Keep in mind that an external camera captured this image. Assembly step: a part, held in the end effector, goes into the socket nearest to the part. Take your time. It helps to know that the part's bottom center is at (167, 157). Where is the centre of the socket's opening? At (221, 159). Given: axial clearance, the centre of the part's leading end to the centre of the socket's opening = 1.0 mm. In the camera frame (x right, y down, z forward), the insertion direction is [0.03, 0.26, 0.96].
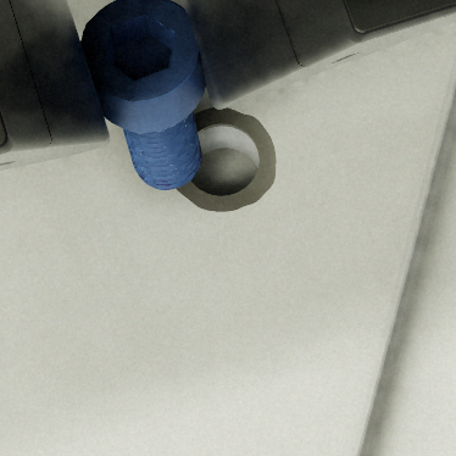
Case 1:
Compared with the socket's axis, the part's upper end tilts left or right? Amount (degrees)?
left, 1°
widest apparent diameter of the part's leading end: 70 px
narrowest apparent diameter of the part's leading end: 63 px
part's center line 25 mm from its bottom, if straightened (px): (152, 90)
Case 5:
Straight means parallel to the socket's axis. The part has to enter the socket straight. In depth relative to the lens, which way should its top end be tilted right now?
Toward the lens
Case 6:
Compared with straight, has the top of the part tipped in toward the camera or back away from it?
It has tipped 8 degrees back away from the camera.
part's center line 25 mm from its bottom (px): (143, 60)
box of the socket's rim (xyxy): [184, 123, 259, 195]
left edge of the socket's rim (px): (184, 166)
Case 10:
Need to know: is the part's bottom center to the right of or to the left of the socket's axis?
left
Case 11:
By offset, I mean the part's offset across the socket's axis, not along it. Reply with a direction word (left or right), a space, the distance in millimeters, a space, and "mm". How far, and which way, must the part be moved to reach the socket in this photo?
right 6.2 mm
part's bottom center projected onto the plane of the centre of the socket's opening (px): (167, 160)
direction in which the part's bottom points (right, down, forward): [0.07, 0.39, 0.92]
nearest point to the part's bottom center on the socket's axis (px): (221, 157)
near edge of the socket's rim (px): (228, 195)
